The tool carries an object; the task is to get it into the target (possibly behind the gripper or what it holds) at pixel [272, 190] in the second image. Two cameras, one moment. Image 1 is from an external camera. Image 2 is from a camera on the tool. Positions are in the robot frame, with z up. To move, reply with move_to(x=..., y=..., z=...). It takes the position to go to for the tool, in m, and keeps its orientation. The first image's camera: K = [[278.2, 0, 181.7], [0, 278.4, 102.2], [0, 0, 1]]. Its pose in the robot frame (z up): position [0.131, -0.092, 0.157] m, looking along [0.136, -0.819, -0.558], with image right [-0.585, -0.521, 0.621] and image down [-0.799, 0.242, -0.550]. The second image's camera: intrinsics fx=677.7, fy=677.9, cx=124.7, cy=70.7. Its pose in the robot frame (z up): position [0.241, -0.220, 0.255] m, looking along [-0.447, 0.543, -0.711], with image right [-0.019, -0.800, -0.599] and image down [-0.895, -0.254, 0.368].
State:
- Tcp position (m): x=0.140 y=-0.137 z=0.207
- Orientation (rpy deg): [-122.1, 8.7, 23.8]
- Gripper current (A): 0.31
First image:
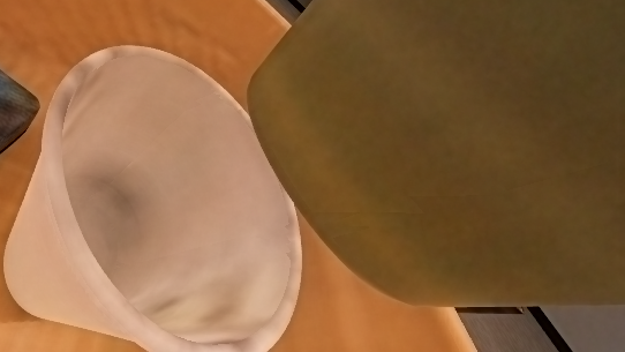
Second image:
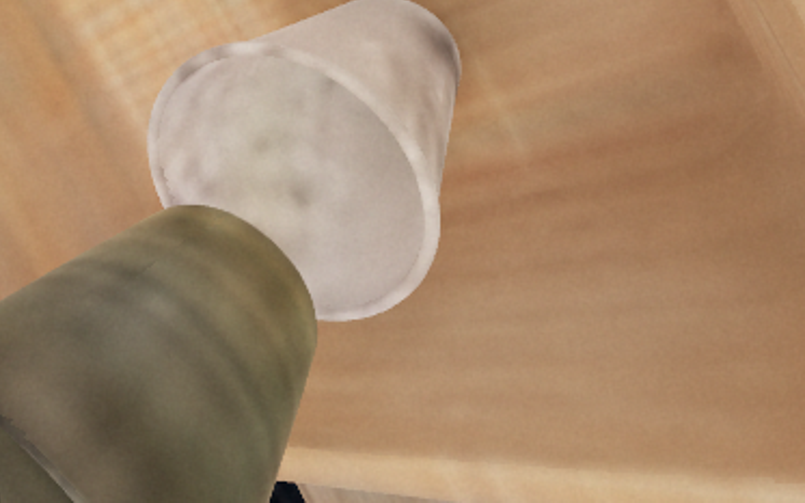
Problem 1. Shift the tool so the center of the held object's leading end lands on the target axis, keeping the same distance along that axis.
move_to(x=0.156, y=-0.137, z=0.207)
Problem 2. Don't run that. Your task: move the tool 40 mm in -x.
move_to(x=0.100, y=-0.137, z=0.207)
